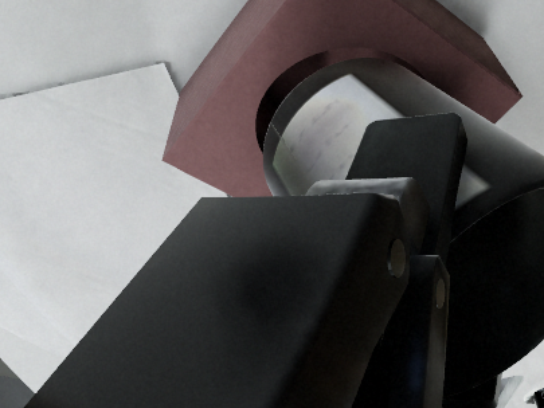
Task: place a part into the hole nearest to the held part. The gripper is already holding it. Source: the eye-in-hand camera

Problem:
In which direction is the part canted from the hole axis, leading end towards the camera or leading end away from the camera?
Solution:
away
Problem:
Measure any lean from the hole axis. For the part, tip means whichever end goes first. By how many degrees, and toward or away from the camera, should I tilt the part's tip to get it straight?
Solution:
8 degrees, toward the camera.
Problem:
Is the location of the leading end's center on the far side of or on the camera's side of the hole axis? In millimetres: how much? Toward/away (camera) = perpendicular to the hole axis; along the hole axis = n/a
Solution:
camera's side, 1.2 mm
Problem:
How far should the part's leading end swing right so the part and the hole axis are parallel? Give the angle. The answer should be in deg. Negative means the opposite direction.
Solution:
18
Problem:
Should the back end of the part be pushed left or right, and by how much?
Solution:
Left, 18°
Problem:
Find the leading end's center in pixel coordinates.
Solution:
(350, 143)
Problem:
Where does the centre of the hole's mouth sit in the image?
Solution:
(347, 127)
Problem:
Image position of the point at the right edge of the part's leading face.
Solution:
(429, 113)
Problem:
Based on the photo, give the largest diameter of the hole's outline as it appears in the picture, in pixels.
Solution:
183 px
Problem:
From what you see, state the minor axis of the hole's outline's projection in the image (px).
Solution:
143 px
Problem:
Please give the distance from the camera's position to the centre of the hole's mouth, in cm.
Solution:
18.6 cm
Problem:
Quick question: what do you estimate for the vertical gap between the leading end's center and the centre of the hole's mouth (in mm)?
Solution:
10.2 mm
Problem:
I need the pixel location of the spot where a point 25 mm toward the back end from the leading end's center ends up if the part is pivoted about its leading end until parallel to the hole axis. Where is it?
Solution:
(360, 195)
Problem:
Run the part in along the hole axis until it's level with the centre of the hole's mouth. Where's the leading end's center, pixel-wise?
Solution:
(347, 125)
